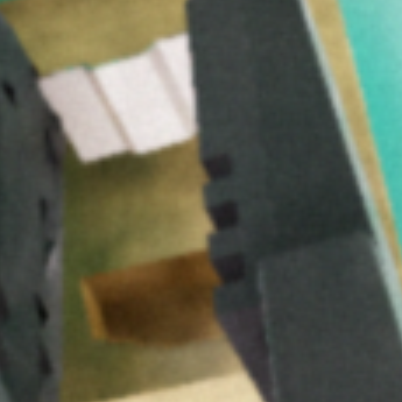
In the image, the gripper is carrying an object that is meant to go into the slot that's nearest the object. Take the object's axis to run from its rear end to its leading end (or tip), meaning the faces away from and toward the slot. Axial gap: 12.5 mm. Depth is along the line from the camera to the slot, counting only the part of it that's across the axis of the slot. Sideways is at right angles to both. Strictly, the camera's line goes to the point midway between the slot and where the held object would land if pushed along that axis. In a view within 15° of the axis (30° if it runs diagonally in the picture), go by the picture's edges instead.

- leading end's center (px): (171, 131)
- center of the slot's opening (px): (205, 293)
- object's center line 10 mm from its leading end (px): (128, 48)
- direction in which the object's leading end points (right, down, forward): [0.34, 0.70, 0.63]
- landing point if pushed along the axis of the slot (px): (204, 201)

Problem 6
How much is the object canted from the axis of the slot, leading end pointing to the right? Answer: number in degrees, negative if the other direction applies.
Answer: 1

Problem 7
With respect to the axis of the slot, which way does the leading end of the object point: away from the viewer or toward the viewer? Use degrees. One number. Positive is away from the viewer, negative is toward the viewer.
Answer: -14

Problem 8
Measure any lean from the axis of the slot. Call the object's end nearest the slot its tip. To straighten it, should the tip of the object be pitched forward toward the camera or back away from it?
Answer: The tip should be pitched back away from the camera.

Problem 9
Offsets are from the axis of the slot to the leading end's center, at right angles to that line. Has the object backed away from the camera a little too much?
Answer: Yes

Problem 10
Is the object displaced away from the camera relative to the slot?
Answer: Yes
